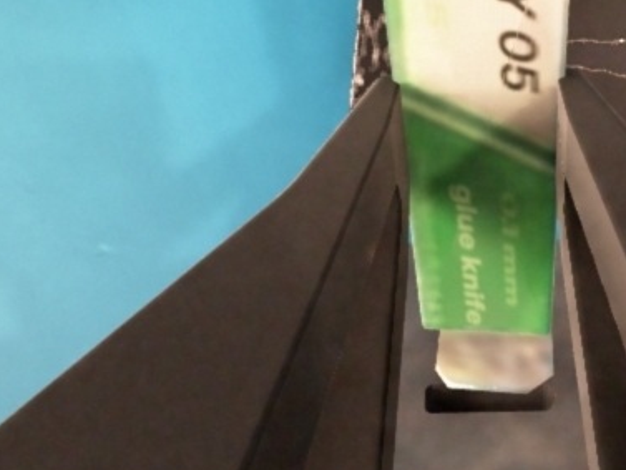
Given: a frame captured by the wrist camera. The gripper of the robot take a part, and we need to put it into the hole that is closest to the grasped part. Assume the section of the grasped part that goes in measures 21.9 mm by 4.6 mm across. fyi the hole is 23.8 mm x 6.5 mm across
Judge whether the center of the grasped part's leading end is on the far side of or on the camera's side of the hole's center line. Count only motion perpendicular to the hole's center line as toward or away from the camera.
Camera's side
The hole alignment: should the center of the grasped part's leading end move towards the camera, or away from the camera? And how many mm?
Away, 2.6 mm
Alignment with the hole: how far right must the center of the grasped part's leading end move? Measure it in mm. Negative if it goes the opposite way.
-0.2
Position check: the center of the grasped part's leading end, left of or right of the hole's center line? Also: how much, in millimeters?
Right, 0.2 mm
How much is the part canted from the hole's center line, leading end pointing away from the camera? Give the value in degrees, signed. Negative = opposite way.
9
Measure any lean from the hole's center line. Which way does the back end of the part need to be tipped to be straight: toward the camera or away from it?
The back end needs to be tipped away from the camera.
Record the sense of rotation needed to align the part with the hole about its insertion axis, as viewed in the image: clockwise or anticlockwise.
anticlockwise
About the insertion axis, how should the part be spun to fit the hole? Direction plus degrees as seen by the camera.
CCW 3°
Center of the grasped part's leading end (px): (491, 391)
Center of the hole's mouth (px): (490, 397)
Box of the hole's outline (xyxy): [424, 381, 555, 413]
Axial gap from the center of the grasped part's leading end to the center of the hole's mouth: 4.2 mm
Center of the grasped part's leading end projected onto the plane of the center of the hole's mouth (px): (491, 409)
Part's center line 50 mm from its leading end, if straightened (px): (489, 149)
